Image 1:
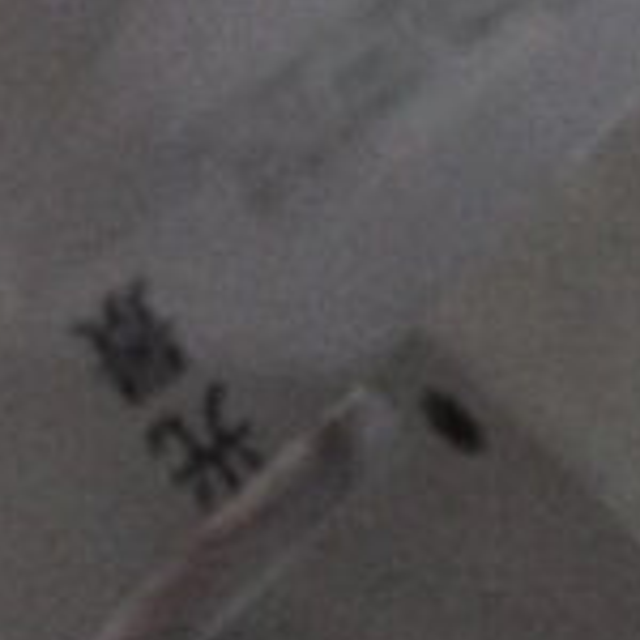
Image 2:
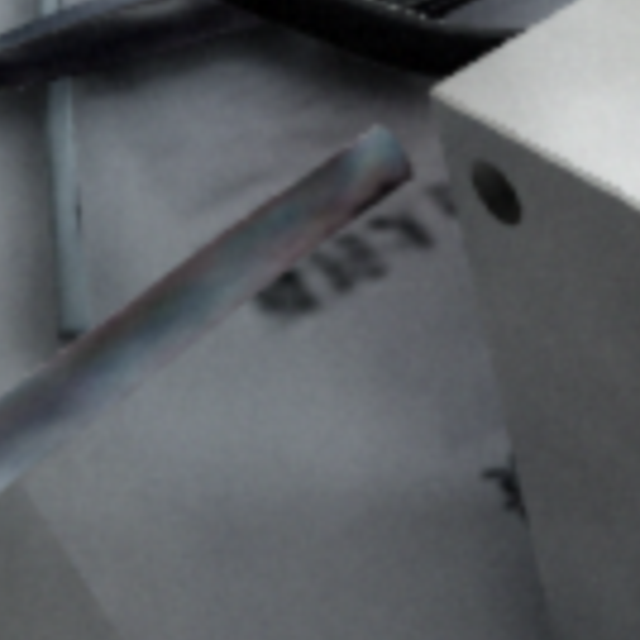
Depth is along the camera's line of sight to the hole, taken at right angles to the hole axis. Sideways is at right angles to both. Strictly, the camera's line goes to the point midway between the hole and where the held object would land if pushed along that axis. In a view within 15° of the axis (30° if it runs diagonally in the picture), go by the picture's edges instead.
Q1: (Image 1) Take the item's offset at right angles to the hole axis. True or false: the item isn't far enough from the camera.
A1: True

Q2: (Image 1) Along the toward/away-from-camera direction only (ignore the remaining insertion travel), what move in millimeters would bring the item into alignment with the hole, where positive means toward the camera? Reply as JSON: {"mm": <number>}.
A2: {"mm": -6}

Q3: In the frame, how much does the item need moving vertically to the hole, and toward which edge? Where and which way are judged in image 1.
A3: 3 mm, toward the bottom edge

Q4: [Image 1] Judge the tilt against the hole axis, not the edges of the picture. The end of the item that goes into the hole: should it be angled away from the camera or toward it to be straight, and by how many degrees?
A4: Away from the camera, 6°

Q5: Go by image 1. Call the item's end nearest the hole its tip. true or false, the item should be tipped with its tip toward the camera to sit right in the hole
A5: false

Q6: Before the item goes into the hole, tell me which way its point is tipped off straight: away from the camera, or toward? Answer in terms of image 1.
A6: Toward
